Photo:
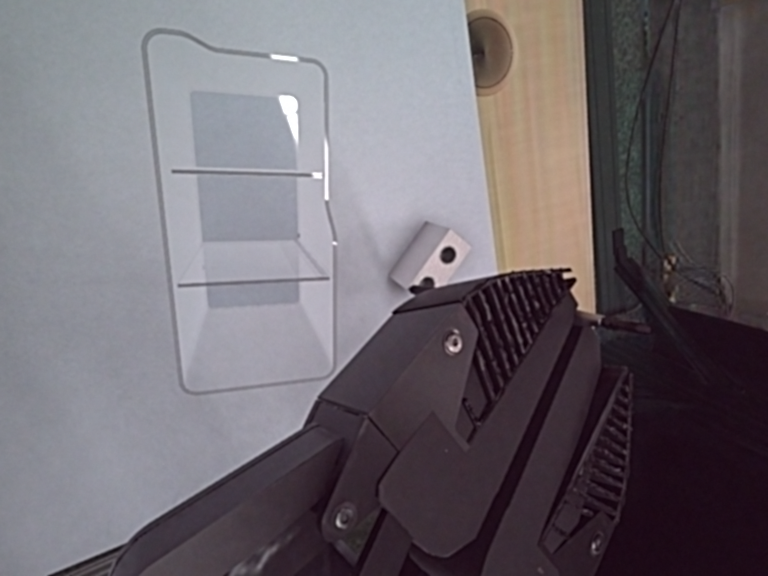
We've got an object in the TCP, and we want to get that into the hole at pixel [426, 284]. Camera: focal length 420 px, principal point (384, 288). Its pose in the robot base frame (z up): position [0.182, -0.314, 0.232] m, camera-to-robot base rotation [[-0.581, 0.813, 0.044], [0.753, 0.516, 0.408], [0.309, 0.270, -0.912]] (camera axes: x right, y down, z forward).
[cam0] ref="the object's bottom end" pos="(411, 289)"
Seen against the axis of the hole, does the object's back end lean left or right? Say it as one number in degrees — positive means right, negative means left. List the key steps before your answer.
Leading end at (411, 289)
50 mm back along its center line: (453, 296)
If it were straight, that would be at (449, 317)
The difference has a component of 4.2 px right
At about 1.87 px/mm, that's 4.2 / 1.87 = 2.2 mm
Its back end leans asin(2.2 / 50) = 3° that way, so its leading end points left
So: 3
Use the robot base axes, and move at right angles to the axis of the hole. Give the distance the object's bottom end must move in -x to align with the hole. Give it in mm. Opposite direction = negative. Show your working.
Move right ≈ 10.0 mm, along [-0.61, 0.79, 0.00]
Move down in the image ≈ -1.7 mm, along [0.79, 0.61, 0.00]
x: 10.0 × -0.61 + -1.7 × 0.79 = -7.4 mm
So: 7.4
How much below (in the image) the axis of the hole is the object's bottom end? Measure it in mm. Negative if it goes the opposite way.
1.7
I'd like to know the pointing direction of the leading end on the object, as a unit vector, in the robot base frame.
[0.19, 0.09, -0.98]
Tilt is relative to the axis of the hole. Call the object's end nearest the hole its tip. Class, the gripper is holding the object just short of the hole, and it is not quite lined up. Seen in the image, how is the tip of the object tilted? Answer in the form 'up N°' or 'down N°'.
down 12°
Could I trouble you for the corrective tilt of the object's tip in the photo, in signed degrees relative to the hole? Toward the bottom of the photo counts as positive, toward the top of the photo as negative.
-12°
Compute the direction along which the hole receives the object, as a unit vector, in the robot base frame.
[0.00, 0.00, -1.00]
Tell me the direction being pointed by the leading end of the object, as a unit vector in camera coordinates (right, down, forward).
[-0.34, -0.07, 0.94]
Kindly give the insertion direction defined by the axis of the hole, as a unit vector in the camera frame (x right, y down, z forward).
[-0.31, -0.27, 0.91]
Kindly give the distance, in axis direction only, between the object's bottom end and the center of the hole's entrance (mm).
0.7 mm
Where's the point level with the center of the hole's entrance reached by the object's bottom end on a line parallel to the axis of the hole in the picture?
(411, 289)
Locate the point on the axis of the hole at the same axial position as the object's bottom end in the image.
(427, 285)
